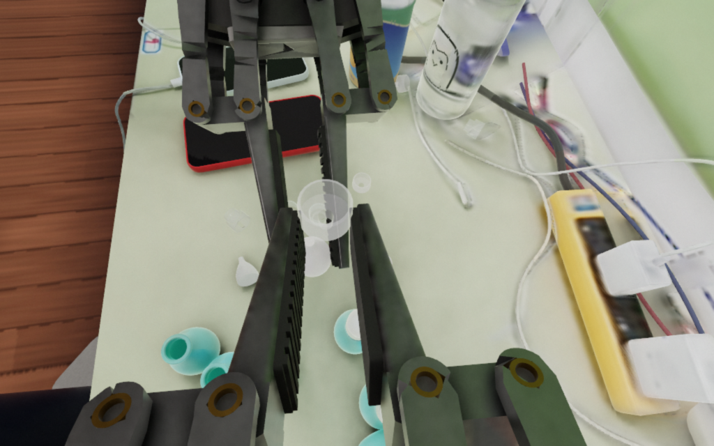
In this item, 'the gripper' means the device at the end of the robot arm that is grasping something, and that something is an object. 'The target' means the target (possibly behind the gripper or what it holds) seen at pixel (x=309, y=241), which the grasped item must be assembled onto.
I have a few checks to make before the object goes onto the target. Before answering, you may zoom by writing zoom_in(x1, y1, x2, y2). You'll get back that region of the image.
zoom_in(270, 170, 370, 270)
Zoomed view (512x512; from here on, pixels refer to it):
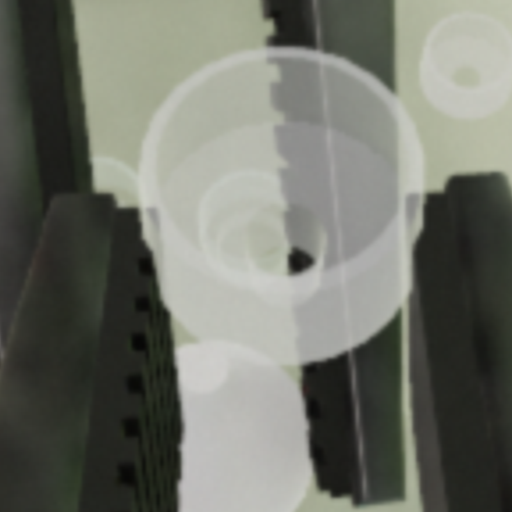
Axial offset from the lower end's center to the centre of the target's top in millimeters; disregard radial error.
20.9 mm
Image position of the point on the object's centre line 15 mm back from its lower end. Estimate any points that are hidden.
(283, 178)
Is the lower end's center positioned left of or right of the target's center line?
Right
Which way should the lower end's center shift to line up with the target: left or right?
Left
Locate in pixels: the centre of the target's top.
(202, 368)
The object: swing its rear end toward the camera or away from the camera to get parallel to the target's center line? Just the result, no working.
Toward
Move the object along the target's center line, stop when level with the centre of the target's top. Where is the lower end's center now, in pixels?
(289, 369)
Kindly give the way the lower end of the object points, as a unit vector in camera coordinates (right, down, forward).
[-0.07, 0.45, 0.89]
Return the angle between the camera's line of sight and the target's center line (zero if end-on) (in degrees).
20°
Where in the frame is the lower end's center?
(285, 276)
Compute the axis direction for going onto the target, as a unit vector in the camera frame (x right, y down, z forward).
[-0.07, 0.39, 0.92]
